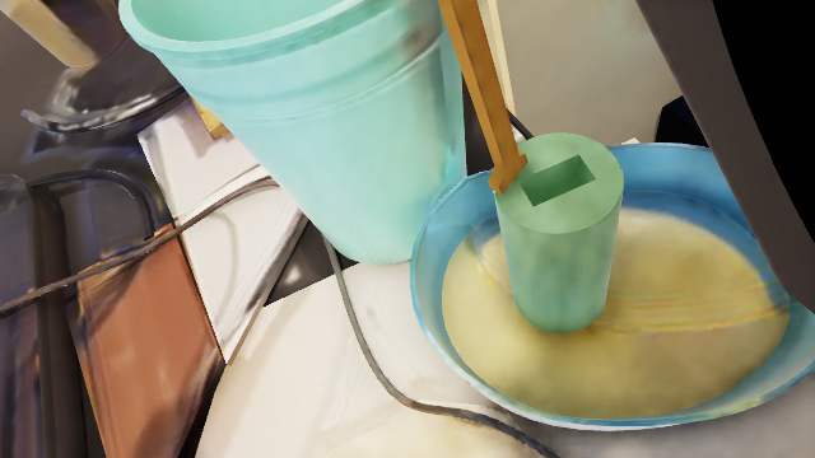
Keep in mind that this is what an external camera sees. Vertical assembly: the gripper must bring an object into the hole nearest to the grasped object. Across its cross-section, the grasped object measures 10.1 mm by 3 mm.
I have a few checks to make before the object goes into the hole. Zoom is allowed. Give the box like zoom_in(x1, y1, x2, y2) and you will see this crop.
zoom_in(350, 10, 620, 280)
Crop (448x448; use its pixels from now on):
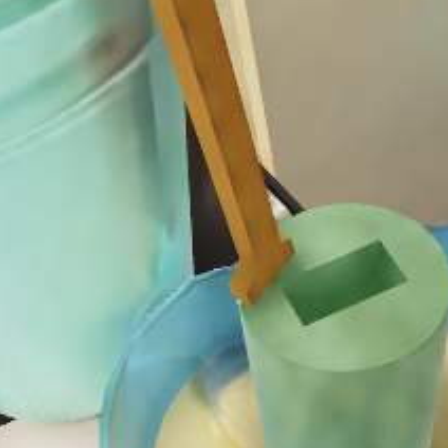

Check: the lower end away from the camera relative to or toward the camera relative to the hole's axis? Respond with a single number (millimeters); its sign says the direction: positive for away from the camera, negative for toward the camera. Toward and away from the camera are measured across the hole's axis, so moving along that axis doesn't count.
0

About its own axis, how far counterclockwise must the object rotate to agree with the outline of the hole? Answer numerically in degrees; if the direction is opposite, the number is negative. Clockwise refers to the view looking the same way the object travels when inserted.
-29

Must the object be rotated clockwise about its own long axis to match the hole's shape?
yes

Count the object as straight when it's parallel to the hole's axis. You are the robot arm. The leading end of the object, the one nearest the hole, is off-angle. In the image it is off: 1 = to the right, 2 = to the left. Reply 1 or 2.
1

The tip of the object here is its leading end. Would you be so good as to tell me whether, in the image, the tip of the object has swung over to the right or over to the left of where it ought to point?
It has swung 6° over to the right.
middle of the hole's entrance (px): (342, 282)
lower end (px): (264, 275)
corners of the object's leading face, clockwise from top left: (277, 244), (295, 252), (251, 307), (233, 298)
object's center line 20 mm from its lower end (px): (232, 174)
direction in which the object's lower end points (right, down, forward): [0.34, 0.50, 0.80]
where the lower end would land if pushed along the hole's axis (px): (266, 286)
